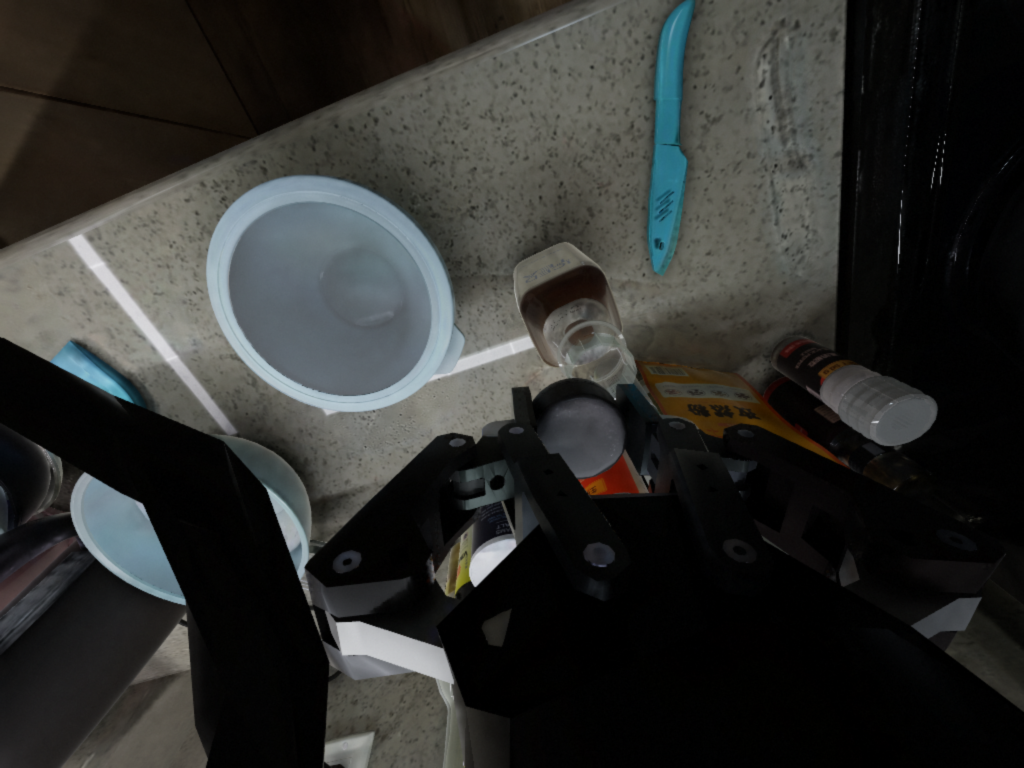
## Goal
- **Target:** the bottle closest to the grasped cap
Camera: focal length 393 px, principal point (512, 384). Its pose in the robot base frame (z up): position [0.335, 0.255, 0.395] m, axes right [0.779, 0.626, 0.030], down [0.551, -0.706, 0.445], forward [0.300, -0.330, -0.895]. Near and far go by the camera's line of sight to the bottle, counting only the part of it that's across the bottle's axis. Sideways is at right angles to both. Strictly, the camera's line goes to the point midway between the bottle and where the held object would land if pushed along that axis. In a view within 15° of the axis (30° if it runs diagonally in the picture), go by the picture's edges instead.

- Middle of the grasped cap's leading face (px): (572, 420)
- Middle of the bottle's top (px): (602, 375)
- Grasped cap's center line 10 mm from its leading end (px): (576, 430)
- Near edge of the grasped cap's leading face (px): (554, 381)
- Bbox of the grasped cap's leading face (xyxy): [526, 377, 617, 459]
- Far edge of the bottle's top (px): (613, 402)
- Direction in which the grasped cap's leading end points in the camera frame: [-0.03, -0.35, 0.94]
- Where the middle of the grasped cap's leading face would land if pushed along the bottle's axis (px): (561, 387)
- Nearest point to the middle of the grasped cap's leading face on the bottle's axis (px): (619, 406)
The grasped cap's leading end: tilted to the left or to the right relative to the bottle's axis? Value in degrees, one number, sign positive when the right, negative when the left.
-2
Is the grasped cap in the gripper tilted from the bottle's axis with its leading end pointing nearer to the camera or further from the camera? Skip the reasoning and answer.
Further
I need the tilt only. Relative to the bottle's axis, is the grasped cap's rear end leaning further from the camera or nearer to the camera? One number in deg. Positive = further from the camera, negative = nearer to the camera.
-5
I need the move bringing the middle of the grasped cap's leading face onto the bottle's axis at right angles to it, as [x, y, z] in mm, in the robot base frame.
[11.4, 17.6, 0.0]
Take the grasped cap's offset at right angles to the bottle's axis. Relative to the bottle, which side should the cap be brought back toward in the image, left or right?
Right
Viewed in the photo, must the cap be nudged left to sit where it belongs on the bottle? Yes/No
No
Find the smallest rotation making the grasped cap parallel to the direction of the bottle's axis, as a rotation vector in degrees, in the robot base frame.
[4, 4, 0]
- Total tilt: 6°
